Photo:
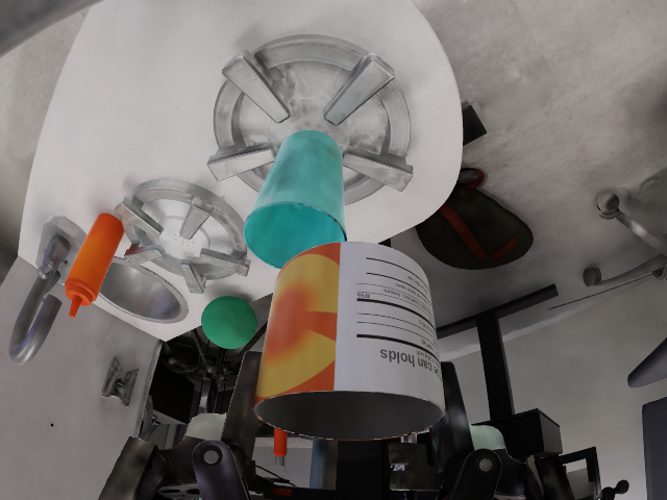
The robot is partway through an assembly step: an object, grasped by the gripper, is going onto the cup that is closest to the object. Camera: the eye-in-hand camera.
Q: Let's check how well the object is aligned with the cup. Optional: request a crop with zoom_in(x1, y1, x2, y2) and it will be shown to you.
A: zoom_in(90, 90, 500, 500)
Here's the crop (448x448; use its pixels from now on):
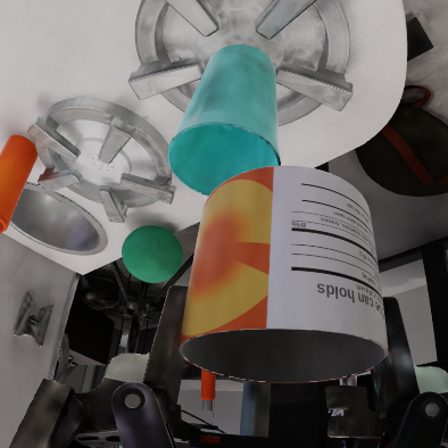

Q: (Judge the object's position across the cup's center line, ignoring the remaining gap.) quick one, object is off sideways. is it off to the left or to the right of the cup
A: to the right

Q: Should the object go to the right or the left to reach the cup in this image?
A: The left

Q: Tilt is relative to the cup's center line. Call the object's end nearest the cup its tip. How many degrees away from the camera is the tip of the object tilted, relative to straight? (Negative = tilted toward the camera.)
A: 4°

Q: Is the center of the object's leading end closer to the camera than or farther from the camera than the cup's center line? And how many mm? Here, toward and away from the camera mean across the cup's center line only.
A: farther, 2.4 mm

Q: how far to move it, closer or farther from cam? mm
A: closer, 2.4 mm

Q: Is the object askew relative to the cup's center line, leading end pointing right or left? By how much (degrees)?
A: 0°

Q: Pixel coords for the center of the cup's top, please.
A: (223, 166)

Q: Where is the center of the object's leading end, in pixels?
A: (286, 223)

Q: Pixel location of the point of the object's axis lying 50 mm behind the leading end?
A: (283, 348)

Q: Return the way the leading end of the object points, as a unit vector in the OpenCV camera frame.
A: [0.05, -0.72, 0.69]

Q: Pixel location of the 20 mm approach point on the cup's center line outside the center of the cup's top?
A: (216, 204)

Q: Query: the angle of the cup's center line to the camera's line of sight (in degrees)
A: 50°

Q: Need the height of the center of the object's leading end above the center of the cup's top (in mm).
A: 23.7 mm

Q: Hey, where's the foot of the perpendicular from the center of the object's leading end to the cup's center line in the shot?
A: (215, 212)

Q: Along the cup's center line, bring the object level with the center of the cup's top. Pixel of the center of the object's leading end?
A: (287, 176)

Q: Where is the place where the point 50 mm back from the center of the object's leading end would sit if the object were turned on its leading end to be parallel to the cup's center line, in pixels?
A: (280, 351)
